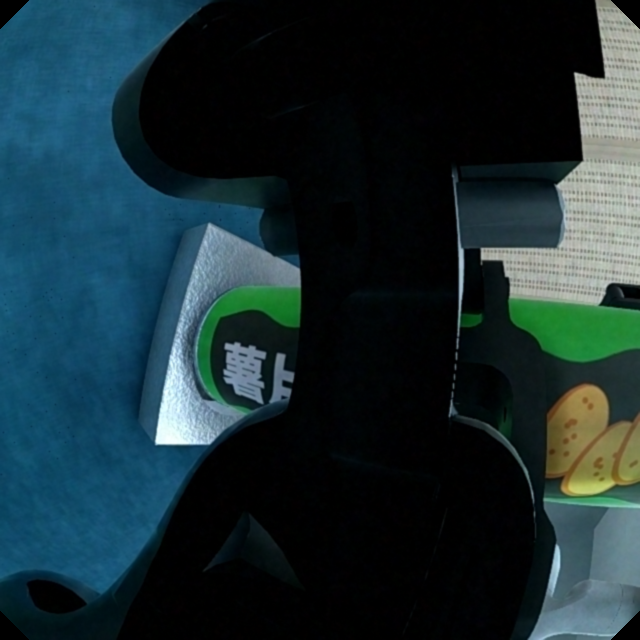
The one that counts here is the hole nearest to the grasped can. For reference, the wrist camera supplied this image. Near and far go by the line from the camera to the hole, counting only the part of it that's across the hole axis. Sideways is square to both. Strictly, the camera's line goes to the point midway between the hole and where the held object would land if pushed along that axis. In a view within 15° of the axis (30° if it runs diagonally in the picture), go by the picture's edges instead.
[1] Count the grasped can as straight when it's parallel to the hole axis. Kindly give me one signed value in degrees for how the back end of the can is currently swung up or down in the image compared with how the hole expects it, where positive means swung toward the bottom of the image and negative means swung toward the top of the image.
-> -4°

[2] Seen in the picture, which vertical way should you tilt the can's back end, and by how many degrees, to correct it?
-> Down, 4°

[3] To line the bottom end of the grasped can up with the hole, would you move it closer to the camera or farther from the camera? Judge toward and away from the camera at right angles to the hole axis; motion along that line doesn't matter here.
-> Farther

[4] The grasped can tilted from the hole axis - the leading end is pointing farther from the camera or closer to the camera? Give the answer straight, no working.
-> Closer

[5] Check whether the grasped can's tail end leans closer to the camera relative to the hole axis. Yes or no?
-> No
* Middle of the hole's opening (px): [245, 360]
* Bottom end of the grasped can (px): [245, 347]
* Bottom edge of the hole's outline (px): [227, 415]
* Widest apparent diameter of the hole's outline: 115 px
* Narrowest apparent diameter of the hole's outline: 92 px
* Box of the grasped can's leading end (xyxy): [193, 285, 286, 406]
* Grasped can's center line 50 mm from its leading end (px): [320, 363]
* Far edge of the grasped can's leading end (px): [282, 361]
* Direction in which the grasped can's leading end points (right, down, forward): [-0.82, -0.09, 0.57]
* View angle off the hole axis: 38 degrees
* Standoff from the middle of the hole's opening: 9.6 mm
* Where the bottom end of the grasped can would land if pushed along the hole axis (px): [236, 344]
